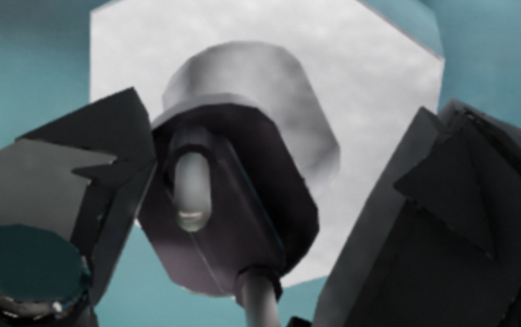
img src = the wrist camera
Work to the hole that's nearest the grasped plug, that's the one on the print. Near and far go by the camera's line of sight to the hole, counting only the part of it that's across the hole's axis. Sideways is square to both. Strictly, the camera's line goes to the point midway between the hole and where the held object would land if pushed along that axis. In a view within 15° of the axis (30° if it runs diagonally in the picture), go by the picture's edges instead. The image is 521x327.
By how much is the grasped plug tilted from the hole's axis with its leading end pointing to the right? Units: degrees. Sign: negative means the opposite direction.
-13
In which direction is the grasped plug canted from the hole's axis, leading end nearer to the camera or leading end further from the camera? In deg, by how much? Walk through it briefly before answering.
Leading end at [221, 184]
20 mm back along its center line: [228, 254]
If it were straight, that would be at [180, 265]
The difference has a component of 27.4 px nearer to the camera
At about 6.99 px/mm, that's 27.4 / 6.99 = 3.9 mm
Its tail end leans asin(3.9 / 20) = 11° that way, so its leading end points further from the camera
Answer: Further, 11 deg
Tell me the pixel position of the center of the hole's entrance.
[249, 131]
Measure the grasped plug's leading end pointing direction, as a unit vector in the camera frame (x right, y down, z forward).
[-0.06, -0.15, 0.99]
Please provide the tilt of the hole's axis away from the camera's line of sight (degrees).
27 deg
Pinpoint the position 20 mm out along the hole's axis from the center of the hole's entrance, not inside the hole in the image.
[221, 186]
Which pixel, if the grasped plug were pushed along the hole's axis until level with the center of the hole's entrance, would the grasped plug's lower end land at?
[249, 130]
